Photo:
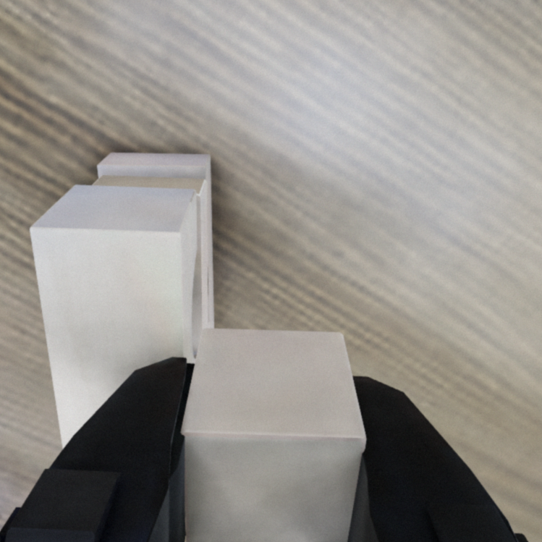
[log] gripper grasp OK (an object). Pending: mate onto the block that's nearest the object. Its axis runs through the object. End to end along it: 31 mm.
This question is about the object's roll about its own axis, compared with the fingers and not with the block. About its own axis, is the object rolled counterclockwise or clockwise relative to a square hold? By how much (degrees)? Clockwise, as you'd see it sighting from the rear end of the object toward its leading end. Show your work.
Across its leading end, its midline runs from (202, 383) to (337, 387)
Square in the fingers, that would run from (202, 382) to (336, 389)
So it's rolled about 1° counterclockwise
=> Counterclockwise, 1°
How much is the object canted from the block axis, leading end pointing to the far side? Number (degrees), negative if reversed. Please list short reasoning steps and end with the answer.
Leading end at (270, 385)
30 mm back along its center line: (270, 499)
If it were straight, that would be at (272, 498)
The difference has a component of 2.0 px to the far side
At about 4.52 px/mm, that's 2.0 / 4.52 = 0.4 mm
Its rear end leans asin(0.4 / 30) = 1° that way, so its leading end points to the near side
=> -1
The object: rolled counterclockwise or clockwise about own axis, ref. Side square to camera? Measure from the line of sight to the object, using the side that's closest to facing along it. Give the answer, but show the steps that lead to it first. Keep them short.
Across its leading end, its midline runs from (202, 383) to (337, 387)
Square to the camera, that would run from (203, 386) to (337, 385)
So it's rolled about 2° clockwise
=> Clockwise
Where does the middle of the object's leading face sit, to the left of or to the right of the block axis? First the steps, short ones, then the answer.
Leading end at (270, 385), block at (116, 361)
Gap along the axis ≈ 4.1 mm
Pushed straight on, it lands at (269, 374)
Its miss has a component of 153.0 px right
Scale that way ≈ 4.56 px/mm
Offset = 153.0 / 4.56 = 33.6 mm
=> Right
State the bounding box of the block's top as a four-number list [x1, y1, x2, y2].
[27, 226, 187, 469]
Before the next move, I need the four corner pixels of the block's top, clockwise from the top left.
(27, 226), (181, 232), (187, 469), (64, 466)
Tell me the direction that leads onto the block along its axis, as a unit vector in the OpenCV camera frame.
[0.00, -0.42, 0.91]
